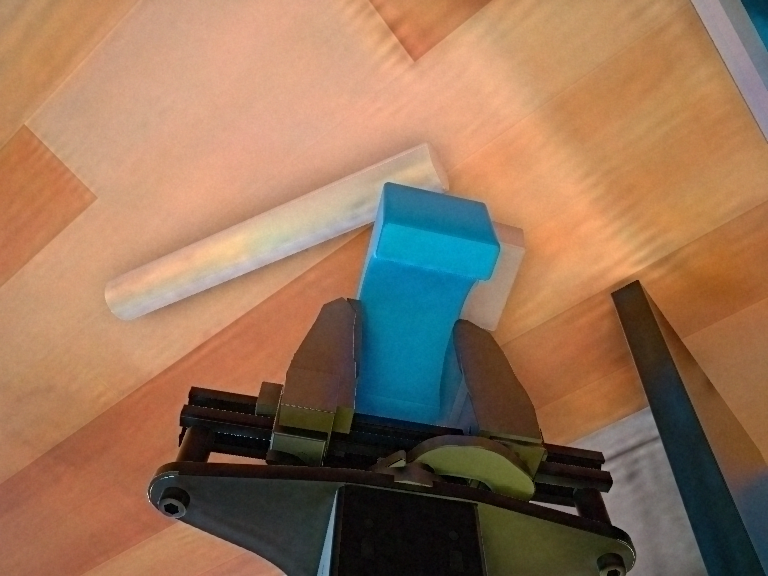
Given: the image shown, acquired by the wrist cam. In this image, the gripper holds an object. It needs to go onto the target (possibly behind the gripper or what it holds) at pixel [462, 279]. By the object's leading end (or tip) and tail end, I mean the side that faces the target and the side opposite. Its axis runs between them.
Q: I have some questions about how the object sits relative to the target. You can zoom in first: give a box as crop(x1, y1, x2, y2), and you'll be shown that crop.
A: crop(210, 80, 610, 480)
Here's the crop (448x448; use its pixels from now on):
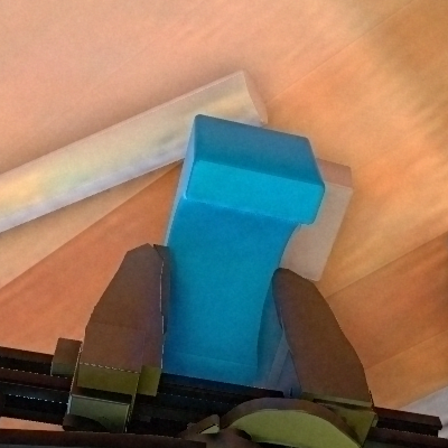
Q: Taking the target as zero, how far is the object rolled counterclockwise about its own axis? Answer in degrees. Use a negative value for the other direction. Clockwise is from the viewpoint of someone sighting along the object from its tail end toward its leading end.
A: -1
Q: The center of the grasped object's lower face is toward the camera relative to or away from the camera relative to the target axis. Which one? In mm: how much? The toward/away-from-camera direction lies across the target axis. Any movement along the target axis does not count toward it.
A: Away, 2.4 mm
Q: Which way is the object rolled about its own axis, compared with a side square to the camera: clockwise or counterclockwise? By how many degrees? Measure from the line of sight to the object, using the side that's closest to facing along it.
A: Clockwise, 17 deg
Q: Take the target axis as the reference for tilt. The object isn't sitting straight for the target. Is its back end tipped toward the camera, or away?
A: Toward
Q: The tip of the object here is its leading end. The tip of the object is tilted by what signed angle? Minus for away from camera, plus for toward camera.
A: -2°
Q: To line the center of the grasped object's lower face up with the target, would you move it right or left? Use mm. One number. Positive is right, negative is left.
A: 15.2
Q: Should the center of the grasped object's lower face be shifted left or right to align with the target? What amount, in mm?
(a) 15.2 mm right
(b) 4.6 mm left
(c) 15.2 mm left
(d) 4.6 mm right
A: a
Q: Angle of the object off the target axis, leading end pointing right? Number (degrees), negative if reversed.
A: -7
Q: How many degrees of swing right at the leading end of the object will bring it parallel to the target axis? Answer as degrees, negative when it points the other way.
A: 7
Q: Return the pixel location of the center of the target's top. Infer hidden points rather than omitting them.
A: (282, 223)
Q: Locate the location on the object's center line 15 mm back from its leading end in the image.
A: (225, 258)
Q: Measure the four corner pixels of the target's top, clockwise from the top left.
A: (242, 159), (354, 187), (320, 282), (216, 256)
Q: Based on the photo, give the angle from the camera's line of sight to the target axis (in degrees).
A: 29 deg
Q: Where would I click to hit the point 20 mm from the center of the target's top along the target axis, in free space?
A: (280, 263)
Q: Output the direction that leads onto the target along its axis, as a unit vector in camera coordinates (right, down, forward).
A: [0.13, -0.49, 0.86]
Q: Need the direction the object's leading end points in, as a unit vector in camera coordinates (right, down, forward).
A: [0.01, -0.48, 0.88]
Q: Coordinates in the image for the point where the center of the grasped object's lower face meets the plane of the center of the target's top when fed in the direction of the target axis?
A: (224, 223)
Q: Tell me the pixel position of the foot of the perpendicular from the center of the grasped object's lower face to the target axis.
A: (282, 229)
